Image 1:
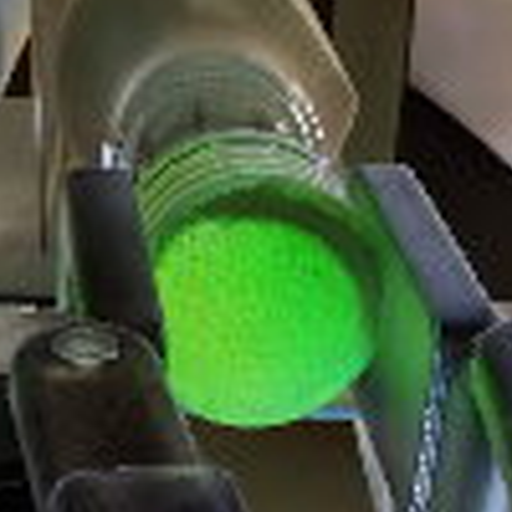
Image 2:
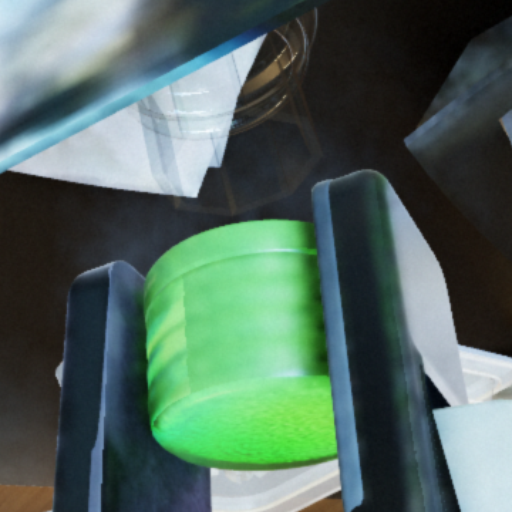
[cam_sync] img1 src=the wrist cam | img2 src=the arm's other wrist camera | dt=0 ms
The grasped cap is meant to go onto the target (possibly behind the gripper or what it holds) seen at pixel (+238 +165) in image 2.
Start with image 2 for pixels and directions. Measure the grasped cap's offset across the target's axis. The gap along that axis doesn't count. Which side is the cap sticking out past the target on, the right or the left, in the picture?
left
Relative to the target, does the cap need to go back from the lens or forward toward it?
Forward toward the lens, 1.5 mm.
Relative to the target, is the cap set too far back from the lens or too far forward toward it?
Too far back from the lens, 1.5 mm.
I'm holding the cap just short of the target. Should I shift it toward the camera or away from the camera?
I should shift it toward the camera.
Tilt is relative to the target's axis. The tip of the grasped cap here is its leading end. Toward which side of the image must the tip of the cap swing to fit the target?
Left
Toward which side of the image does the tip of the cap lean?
Right
